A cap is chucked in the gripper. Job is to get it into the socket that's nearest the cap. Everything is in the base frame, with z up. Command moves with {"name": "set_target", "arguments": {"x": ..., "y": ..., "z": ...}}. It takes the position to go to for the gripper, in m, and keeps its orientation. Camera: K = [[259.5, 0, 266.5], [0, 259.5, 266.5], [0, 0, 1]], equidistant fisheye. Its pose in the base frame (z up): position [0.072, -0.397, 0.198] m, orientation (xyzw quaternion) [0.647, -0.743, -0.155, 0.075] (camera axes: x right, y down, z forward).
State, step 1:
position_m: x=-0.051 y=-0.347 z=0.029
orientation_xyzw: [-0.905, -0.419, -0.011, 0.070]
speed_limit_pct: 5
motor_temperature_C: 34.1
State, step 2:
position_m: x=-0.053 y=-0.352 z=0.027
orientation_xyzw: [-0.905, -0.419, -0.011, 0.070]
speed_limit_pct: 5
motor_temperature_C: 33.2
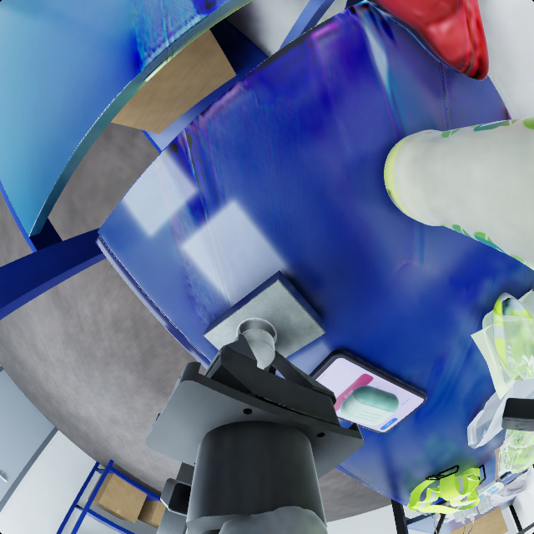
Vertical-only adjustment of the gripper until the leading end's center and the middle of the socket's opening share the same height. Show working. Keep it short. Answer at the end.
Now at x=-0.053 y=-0.352 z=0.027
Move by x=0.000 y=0.000 z=-0.003
x: -0.053 + 0.000 = -0.053
y: -0.352 + 0.000 = -0.352
z: 0.027 - 0.003 = 0.024
=> {"name": "set_target", "arguments": {"x": -0.053, "y": -0.352, "z": 0.024}}
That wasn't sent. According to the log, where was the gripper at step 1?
x=-0.051 y=-0.347 z=0.029
